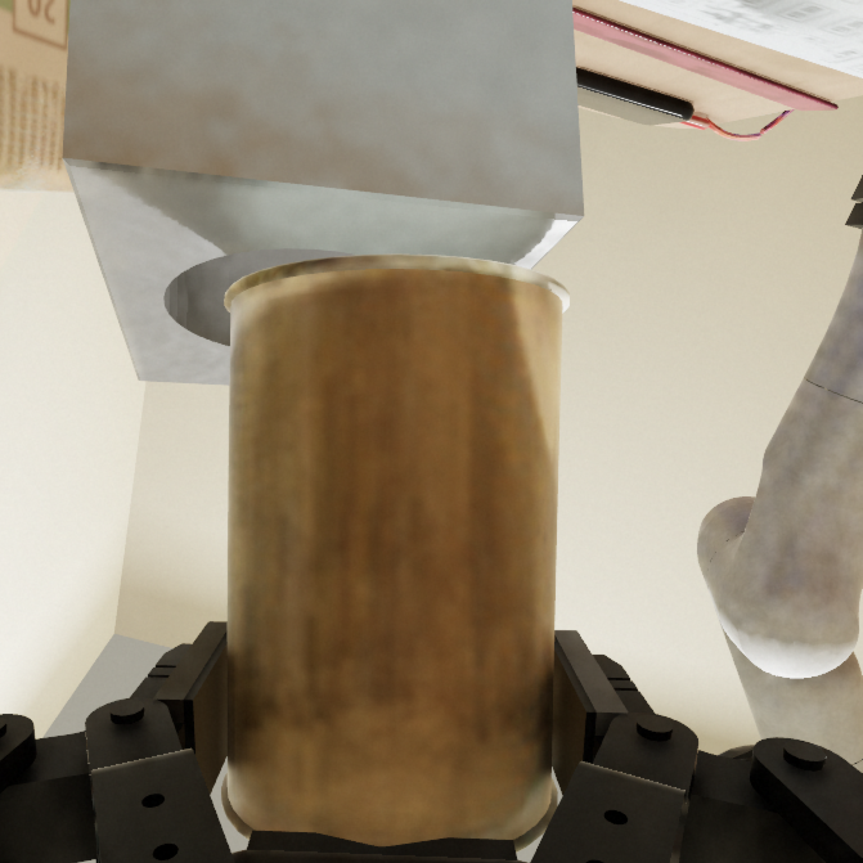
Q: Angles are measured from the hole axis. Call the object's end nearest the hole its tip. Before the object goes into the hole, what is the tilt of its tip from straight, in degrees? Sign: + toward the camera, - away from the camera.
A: +10°

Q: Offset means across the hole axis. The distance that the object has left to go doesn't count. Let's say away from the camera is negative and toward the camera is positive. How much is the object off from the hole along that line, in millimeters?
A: +35 mm

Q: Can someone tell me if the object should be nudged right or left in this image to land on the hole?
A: It should be nudged left.

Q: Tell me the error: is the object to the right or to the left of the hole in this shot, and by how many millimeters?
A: To the right, 20 millimeters
